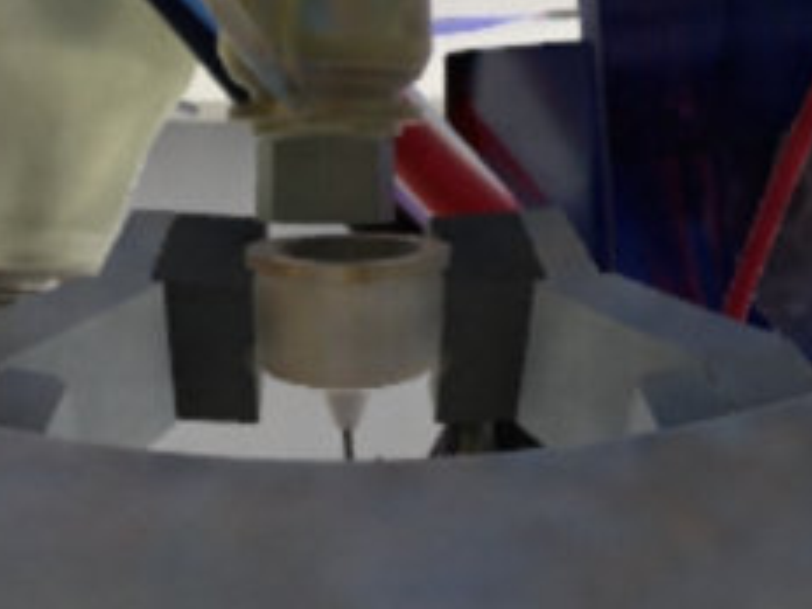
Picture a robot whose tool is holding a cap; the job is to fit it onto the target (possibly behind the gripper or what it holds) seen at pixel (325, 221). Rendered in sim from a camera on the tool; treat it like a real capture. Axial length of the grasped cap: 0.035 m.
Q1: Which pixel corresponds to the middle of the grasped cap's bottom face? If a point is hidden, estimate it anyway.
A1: [347, 247]
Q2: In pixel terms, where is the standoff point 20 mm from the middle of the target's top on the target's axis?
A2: [324, 409]
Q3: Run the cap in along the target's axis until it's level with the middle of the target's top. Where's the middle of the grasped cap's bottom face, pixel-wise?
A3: [347, 222]
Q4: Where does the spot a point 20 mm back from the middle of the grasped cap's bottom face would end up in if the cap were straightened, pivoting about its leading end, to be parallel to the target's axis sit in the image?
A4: [346, 438]
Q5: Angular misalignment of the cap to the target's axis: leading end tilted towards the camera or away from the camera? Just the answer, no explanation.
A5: towards
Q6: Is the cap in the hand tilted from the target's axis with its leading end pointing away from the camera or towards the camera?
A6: towards
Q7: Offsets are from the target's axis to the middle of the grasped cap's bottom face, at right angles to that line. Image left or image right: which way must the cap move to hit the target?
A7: Image left
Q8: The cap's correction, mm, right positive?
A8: -2.2 mm
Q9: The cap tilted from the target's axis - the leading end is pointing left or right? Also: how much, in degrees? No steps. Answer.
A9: 0°
